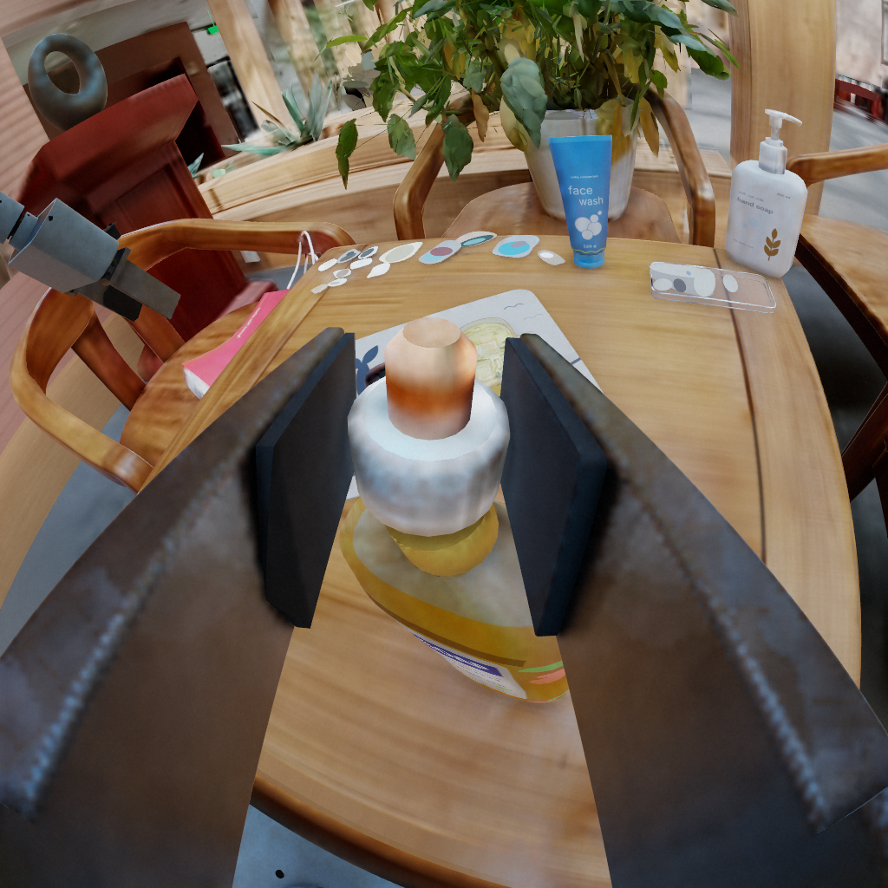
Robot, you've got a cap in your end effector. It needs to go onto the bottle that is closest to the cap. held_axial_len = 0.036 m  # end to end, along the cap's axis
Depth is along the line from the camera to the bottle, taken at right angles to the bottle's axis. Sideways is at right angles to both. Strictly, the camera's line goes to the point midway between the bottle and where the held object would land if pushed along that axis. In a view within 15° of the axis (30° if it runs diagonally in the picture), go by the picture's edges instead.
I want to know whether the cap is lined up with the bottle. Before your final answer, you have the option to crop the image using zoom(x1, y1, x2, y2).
zoom(180, 260, 560, 640)
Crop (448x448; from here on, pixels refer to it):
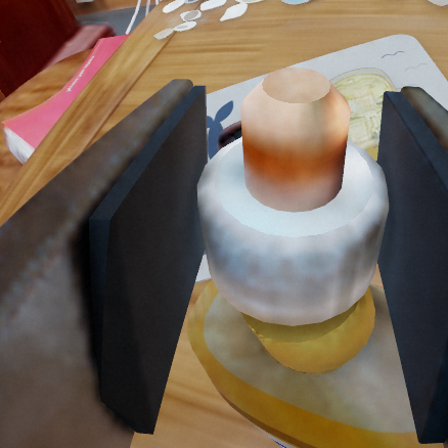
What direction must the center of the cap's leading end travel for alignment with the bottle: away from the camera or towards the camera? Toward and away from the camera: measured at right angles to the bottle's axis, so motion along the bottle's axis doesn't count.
Towards
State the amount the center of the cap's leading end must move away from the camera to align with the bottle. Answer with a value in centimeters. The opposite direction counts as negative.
-0.28
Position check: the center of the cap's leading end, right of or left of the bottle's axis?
Right
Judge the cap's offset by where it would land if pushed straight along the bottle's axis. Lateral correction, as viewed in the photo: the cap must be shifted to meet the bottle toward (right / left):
Left
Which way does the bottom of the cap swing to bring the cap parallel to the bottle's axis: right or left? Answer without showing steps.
Right
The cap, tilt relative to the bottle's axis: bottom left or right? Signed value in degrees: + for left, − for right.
16
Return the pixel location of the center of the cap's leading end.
(292, 253)
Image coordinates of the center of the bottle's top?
(299, 282)
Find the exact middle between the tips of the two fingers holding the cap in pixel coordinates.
(294, 161)
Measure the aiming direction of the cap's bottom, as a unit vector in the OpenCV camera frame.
[-0.04, 0.68, 0.73]
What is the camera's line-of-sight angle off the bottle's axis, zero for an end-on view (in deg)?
34 degrees
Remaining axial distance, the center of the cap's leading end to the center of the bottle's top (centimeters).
0.54 cm
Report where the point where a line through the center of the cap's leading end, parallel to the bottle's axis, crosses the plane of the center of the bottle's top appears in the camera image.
(299, 268)
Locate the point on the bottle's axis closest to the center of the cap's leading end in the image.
(291, 267)
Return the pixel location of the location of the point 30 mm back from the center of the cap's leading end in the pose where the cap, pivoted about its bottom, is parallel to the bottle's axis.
(237, 136)
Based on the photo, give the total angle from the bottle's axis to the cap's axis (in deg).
16 degrees
